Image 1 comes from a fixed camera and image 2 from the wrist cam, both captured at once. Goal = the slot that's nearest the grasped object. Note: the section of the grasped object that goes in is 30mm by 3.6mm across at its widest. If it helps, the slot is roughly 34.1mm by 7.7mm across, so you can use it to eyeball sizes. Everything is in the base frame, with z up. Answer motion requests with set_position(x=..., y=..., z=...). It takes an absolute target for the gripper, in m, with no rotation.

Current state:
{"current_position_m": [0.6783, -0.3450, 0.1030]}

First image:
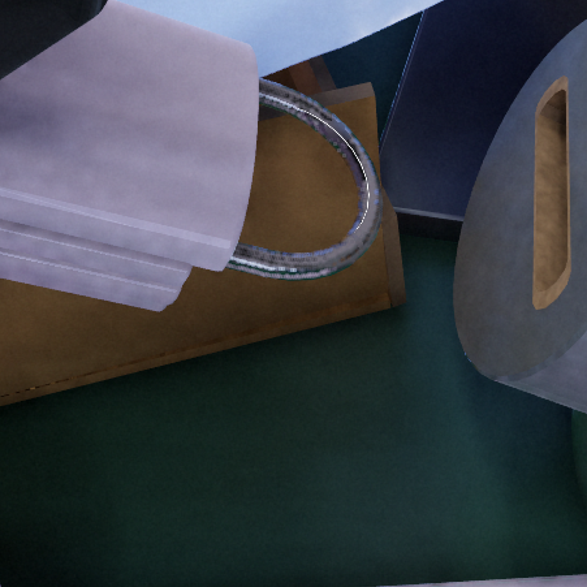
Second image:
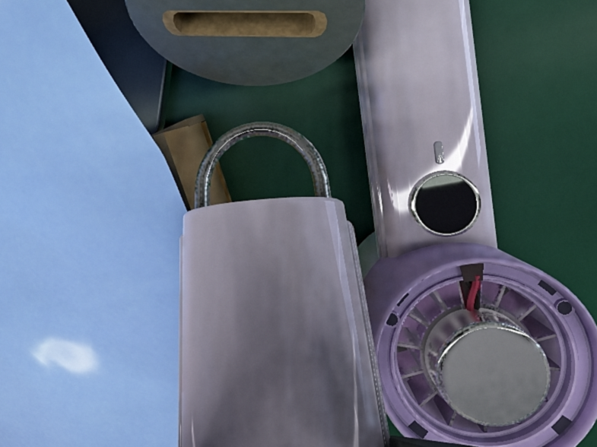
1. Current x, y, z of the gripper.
[0.6783, -0.3450, 0.1030]
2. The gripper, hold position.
set_position(x=0.6783, y=-0.3450, z=0.1030)
